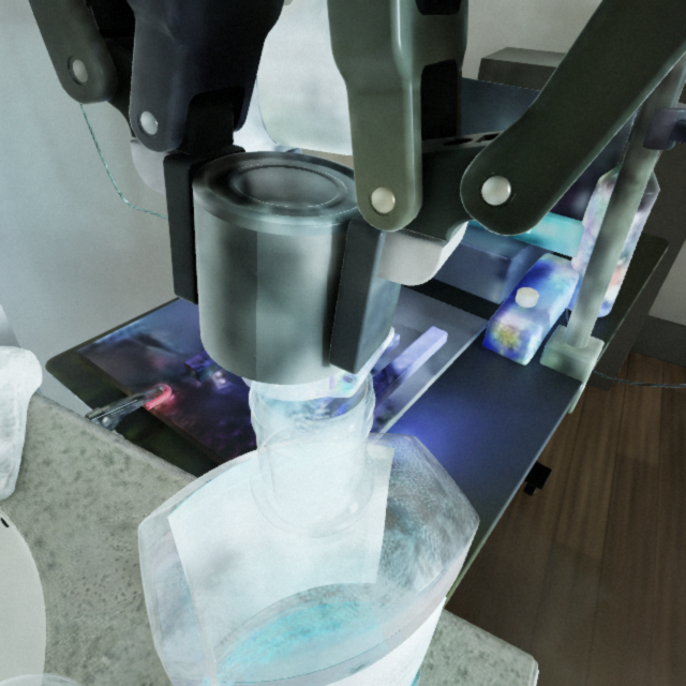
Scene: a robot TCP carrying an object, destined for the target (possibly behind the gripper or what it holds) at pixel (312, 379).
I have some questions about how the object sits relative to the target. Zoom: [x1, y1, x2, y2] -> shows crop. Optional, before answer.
[100, 140, 450, 490]
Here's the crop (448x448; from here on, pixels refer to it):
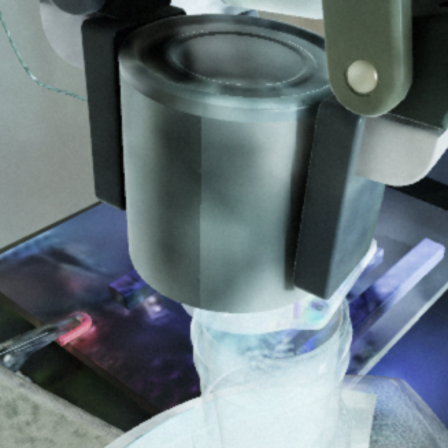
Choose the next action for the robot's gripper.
Tilt the object's rear end 4 degrees to the left, pivoting on its leading end. Shift the object 8.0 mm to the right and 3.7 mm nearer to the camera. Then guide it straight on.
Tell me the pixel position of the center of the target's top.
(272, 306)
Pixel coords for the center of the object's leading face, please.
(233, 246)
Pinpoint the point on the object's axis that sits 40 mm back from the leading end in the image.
(241, 62)
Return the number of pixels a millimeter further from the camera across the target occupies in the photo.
3.0
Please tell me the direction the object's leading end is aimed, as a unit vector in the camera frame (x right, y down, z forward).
[-0.11, 0.78, 0.62]
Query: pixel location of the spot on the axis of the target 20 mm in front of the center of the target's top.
(272, 232)
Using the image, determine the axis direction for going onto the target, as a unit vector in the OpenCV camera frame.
[-0.04, 0.79, 0.62]
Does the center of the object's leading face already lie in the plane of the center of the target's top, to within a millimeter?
no
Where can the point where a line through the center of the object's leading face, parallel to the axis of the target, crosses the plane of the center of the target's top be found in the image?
(236, 296)
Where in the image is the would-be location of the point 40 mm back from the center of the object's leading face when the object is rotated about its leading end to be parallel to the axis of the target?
(225, 61)
